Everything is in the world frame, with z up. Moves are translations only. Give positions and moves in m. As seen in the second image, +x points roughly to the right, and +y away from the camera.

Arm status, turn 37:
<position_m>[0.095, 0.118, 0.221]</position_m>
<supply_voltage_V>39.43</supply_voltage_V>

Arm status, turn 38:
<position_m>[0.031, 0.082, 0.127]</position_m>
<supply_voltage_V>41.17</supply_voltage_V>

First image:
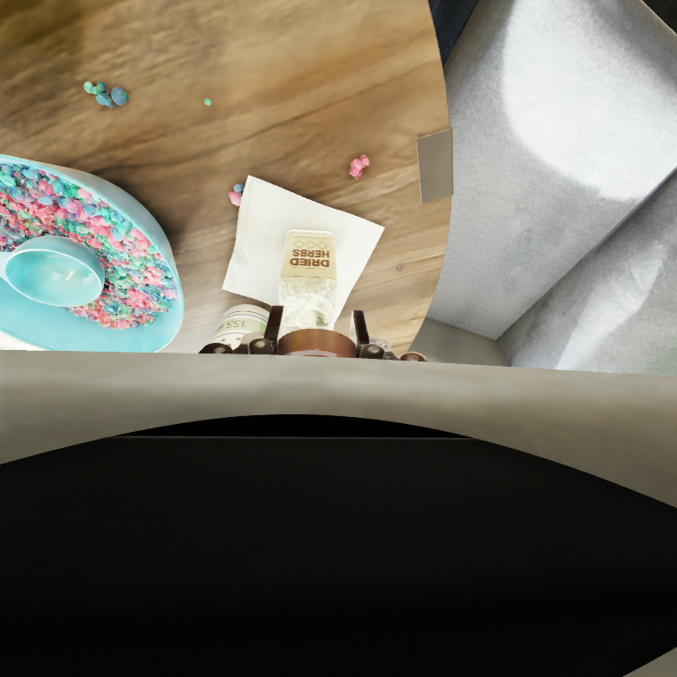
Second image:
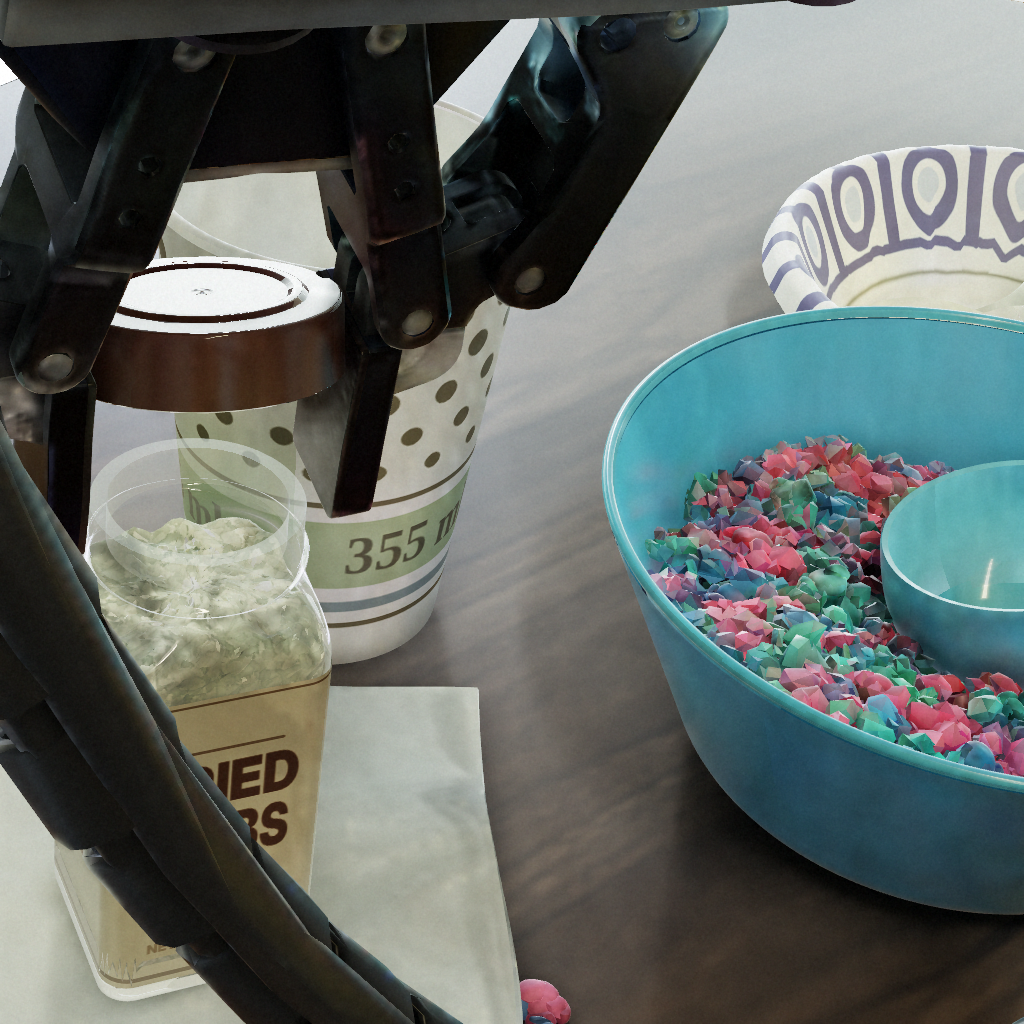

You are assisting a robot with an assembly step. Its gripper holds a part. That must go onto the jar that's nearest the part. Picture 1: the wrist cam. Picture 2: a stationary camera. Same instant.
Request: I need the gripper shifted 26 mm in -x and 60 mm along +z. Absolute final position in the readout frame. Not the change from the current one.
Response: [0.005, 0.082, 0.187]
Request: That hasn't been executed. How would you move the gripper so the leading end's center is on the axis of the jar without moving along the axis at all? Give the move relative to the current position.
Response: [-0.002, 0.020, 0.000]
